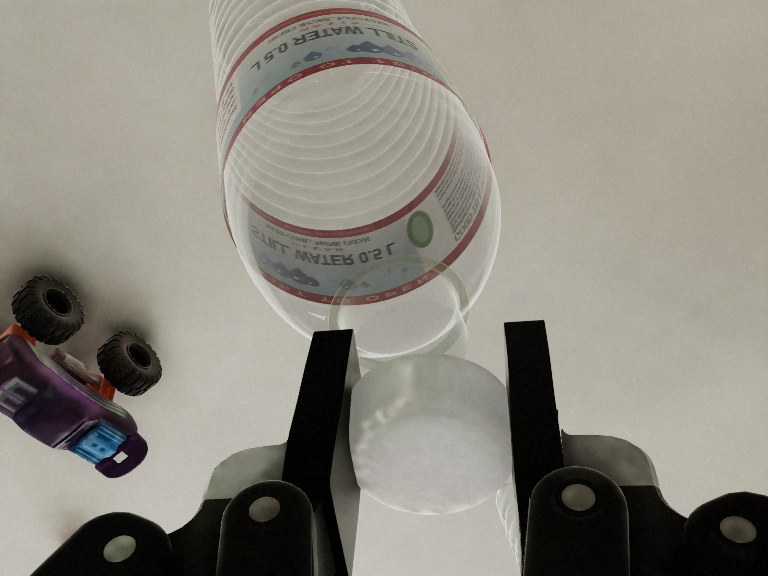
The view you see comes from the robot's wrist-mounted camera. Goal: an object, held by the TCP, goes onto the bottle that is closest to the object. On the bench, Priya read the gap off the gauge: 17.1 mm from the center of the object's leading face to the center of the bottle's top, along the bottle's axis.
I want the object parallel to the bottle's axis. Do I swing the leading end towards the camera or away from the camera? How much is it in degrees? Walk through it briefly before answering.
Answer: Leading end at (429, 412)
10 mm back along its center line: (429, 457)
If it were straight, that would be at (442, 454)
The difference has a component of 0.1 px away from the camera
At about 4.29 px/mm, that's 0.1 / 4.29 = 0.0 mm
Its back end leans asin(0.0 / 10) = 0° that way
Answer: 0°

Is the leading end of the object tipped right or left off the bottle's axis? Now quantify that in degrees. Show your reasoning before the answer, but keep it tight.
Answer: Leading end at (429, 412)
10 mm back along its center line: (429, 457)
If it were straight, that would be at (442, 454)
The difference has a component of 13.7 px left
At about 6.18 px/mm, that's 13.7 / 6.18 = 2.2 mm
Its back end leans asin(2.2 / 10) = 13° that way, so its leading end points right
Answer: 13° right

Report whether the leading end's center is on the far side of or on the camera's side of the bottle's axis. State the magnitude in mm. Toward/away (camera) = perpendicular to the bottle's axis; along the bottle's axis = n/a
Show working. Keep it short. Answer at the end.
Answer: Leading end at (429, 412), bottle at (409, 348)
Gap along the axis ≈ 17.1 mm
Pushed straight on, it lands at (410, 350)
Its miss has a component of 1.9 px away from the camera
Scale that way ≈ 4.12 px/mm
Offset = 1.9 / 4.12 = 0.5 mm
Answer: 0.5 mm to the far side

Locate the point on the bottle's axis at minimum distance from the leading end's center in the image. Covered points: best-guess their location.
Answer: (428, 411)

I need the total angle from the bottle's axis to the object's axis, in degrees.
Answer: 13
